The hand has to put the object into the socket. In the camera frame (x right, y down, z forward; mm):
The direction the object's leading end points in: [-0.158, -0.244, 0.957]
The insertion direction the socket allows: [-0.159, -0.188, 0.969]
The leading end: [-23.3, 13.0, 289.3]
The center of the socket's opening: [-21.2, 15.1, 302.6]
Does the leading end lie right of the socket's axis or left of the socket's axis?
left
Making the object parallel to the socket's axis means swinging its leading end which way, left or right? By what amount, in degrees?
0.0°
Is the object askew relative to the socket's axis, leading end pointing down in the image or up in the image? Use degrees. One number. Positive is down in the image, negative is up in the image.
-3.3
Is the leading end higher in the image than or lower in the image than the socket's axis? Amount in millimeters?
higher, 4.5 mm
